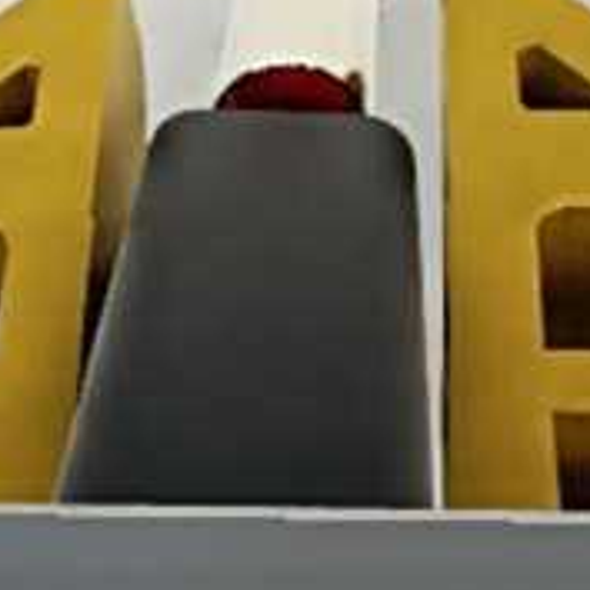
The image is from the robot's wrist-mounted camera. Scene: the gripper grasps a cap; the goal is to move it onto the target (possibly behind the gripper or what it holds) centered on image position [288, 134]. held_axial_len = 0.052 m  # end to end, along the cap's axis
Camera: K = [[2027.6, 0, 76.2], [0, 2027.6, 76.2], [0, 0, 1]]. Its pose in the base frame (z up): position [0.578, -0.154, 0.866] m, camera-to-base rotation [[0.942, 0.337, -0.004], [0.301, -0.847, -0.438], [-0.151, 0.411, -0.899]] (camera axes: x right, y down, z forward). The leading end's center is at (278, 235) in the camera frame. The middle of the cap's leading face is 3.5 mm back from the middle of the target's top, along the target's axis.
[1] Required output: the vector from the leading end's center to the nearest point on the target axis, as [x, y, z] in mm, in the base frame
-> [-1.2, 4.3, 0.0]
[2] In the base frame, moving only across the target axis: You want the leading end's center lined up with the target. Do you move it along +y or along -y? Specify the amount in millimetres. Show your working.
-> Move right ≈ -0.1 mm, along [0.97, 0.24, 0.00]
Move farther from the camera ≈ -4.5 mm, along [0.24, -0.97, 0.00]
y: -0.1 × 0.24 + -4.5 × -0.97 = 4.3 mm
Answer: +y, 4.3 mm
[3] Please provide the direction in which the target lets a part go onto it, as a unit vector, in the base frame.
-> [0.00, 0.00, -1.00]
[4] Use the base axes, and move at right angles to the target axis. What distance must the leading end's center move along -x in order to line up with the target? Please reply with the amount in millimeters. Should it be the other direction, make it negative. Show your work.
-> Move right ≈ -0.1 mm, along [0.97, 0.24, 0.00]
Move farther from the camera ≈ -4.5 mm, along [0.24, -0.97, 0.00]
x: -0.1 × 0.97 + -4.5 × 0.24 = -1.2 mm
Answer: +1.2
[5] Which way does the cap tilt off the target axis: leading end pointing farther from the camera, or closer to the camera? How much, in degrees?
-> Farther, 4°
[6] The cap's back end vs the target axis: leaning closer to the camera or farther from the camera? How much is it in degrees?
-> Closer, 4°
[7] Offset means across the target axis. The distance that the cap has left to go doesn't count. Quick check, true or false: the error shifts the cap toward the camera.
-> False
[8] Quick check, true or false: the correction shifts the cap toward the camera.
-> True
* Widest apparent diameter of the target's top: 166 px
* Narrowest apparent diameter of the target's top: 147 px
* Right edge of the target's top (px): (371, 145)
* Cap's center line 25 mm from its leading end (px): (254, 473)
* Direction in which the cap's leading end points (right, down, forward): [0.13, -0.35, 0.93]
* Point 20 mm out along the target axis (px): (265, 319)
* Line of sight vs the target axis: 26°
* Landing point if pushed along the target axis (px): (282, 205)
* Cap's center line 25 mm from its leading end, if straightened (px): (244, 505)
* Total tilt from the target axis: 4°
